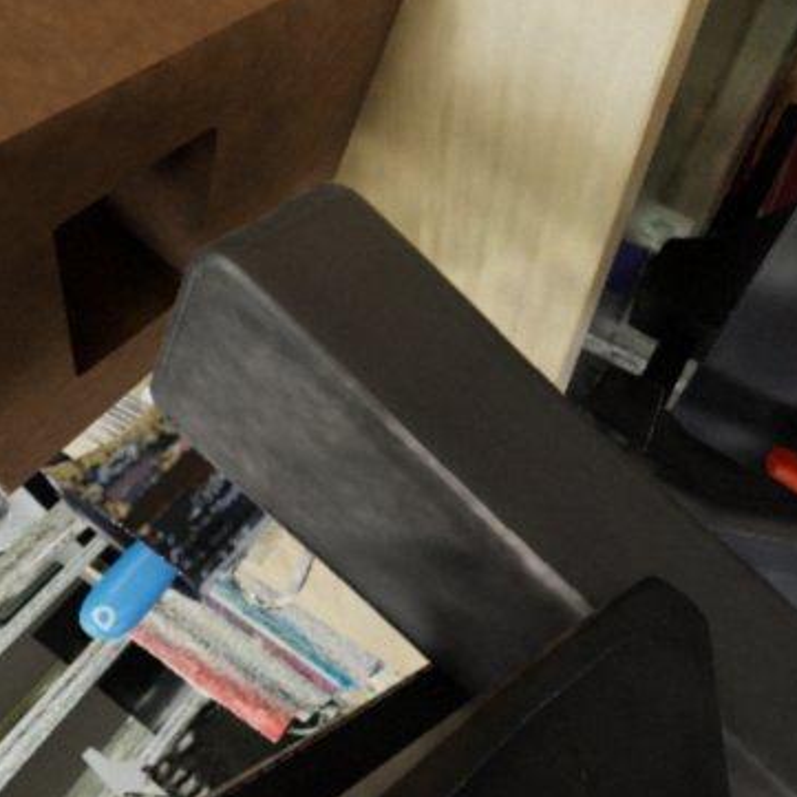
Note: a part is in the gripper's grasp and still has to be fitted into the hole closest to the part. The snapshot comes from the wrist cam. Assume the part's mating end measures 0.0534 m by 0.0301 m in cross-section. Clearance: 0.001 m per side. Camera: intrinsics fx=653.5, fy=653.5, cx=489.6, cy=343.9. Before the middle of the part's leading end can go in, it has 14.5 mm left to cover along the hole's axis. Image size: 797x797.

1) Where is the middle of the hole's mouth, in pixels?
x=140, y=267
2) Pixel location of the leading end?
x=227, y=286
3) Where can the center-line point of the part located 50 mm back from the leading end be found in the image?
x=429, y=478
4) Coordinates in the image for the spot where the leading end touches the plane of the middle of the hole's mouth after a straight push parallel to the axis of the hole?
x=161, y=234
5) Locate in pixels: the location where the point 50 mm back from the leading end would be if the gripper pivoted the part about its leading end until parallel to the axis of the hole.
x=443, y=459
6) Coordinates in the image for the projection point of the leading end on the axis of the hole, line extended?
x=205, y=318
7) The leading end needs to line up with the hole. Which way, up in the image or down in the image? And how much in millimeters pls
Down, 7 mm
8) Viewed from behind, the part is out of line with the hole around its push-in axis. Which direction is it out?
Clockwise
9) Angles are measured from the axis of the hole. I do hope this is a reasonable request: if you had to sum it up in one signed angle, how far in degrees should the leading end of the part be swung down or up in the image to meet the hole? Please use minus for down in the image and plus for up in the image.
-5°
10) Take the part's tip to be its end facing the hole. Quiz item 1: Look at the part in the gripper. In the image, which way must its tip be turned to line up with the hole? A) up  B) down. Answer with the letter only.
B
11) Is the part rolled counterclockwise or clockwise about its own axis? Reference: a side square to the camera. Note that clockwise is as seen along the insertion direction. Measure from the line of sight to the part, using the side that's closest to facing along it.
Clockwise
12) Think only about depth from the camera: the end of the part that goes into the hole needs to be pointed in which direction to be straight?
Toward the camera
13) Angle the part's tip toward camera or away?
toward
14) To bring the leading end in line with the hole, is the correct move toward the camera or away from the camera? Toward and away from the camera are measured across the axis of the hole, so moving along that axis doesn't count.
Away
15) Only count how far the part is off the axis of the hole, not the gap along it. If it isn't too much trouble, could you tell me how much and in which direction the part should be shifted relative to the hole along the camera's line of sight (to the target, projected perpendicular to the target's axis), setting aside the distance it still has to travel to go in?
4 mm away from the camera
